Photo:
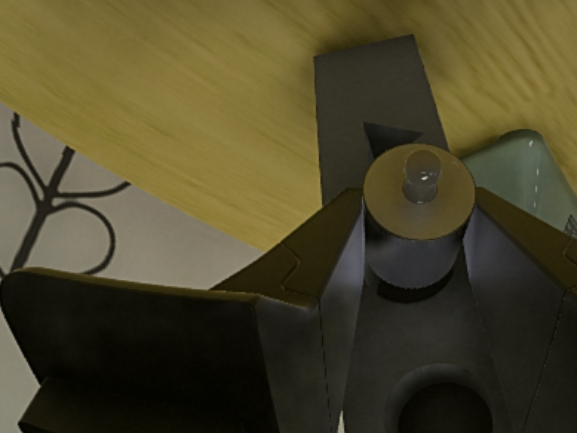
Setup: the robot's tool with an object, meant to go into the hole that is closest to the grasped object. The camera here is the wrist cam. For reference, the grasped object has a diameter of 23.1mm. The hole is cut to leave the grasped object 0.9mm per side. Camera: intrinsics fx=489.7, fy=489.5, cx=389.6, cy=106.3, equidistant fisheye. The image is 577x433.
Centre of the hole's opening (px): (408, 259)
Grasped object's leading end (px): (410, 244)
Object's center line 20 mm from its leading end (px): (417, 205)
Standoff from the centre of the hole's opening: 8 mm
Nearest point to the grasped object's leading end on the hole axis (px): (404, 245)
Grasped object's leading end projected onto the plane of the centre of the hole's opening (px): (414, 258)

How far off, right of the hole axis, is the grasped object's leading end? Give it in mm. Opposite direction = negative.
2

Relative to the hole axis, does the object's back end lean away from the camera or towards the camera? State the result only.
Towards

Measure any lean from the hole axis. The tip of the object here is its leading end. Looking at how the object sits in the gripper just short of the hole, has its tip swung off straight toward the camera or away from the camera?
Its tip has swung 6° away from the camera.
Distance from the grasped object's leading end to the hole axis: 2 mm
